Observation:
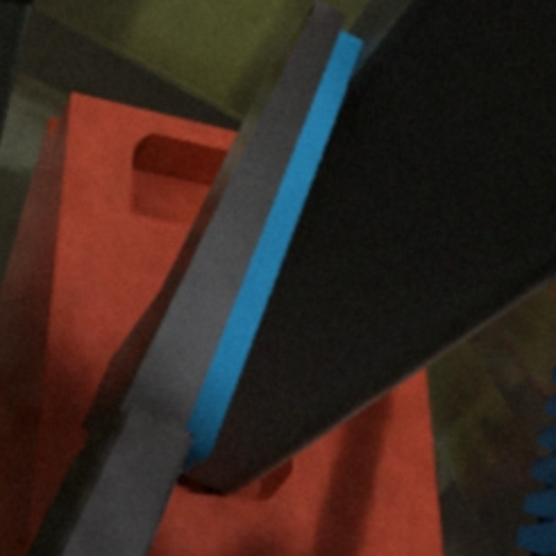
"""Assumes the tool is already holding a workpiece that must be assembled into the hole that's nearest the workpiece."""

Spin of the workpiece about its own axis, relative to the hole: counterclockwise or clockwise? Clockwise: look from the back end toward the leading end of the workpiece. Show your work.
Across its leading end, its midline runs from (101, 379) to (271, 457)
Matched to the hole, that would run from (94, 407) to (275, 429)
So it's rolled about 18° clockwise
Answer: clockwise

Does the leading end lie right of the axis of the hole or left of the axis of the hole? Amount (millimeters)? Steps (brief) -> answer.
Leading end at (187, 419), hole at (207, 439)
Gap along the axis ≈ 6.8 mm
Pushed straight in, it lands at (176, 428)
Its miss has a component of 31.4 px left
Scale that way ≈ 4.38 px/mm
Offset = 31.4 / 4.38 = 7.2 mm
Answer: 7.2 mm left

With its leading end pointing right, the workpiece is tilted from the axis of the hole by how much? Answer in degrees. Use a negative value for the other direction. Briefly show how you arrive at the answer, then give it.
Leading end at (187, 419)
50 mm back along its center line: (280, 329)
If it were straight, that would be at (288, 330)
The difference has a component of 8.1 px left
At about 5.42 px/mm, that's 8.1 / 5.42 = 1.5 mm
Its back end leans asin(1.5 / 50) = 2° that way, so its leading end points right
Answer: +2
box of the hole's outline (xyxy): [114, 379, 292, 499]
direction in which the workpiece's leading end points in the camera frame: [-0.37, 0.44, 0.82]
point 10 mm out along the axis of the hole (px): (224, 426)
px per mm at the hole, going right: 4.3
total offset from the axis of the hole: 7.3 mm
